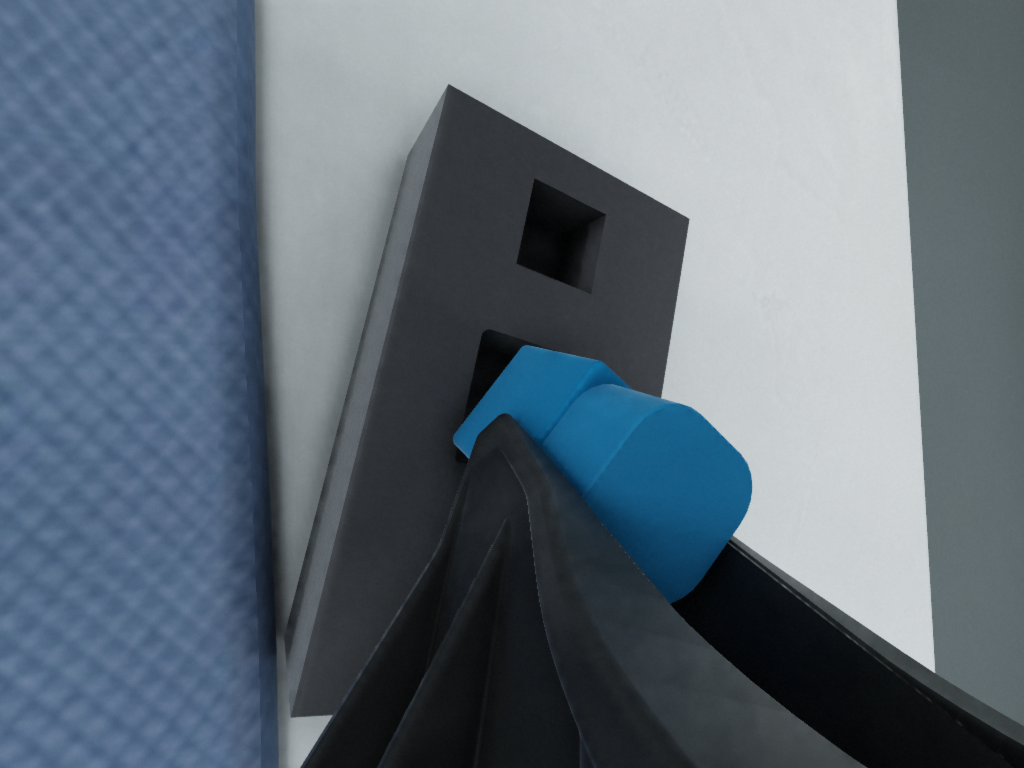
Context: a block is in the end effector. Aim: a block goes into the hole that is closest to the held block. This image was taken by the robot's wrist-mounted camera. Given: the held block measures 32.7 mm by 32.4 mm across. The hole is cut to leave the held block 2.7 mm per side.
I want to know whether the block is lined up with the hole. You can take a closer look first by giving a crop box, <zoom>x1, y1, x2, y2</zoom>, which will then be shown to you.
<zoom>400, 220, 840, 660</zoom>
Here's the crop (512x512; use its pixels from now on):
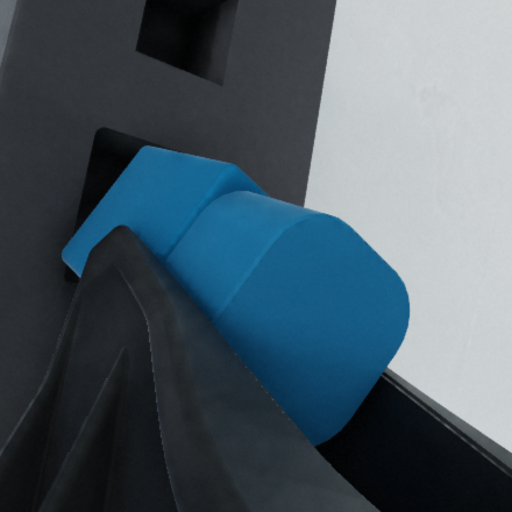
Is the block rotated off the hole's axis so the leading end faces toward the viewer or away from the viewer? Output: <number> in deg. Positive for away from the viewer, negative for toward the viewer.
6
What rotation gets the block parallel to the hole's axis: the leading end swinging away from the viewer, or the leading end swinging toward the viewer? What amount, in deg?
6° toward
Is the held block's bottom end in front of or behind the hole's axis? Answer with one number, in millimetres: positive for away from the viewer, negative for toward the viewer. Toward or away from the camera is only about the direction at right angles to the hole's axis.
-2.1
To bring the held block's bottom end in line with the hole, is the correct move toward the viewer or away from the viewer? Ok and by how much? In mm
2.1 mm away
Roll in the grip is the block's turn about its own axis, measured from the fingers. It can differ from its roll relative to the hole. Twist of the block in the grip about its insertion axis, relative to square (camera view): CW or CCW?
CW
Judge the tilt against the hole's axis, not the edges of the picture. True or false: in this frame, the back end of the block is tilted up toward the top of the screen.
False
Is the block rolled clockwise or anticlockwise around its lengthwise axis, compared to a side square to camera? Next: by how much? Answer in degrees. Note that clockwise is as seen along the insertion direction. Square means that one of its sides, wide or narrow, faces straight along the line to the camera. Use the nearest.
8° clockwise
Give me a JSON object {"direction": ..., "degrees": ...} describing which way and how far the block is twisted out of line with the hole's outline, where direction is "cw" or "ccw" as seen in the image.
{"direction": "cw", "degrees": 23}
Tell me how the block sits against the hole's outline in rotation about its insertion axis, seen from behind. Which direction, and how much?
Clockwise, 23 degrees
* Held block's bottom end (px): [153, 239]
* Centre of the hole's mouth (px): [150, 221]
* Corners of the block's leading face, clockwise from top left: [145, 141], [239, 224], [160, 331], [57, 256]
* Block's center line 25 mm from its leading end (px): [203, 268]
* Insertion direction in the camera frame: [-0.46, 0.04, 0.89]
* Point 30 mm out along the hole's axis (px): [225, 222]
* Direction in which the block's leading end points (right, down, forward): [-0.34, -0.14, 0.93]
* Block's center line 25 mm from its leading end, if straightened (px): [217, 244]
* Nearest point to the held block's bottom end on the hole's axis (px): [162, 221]
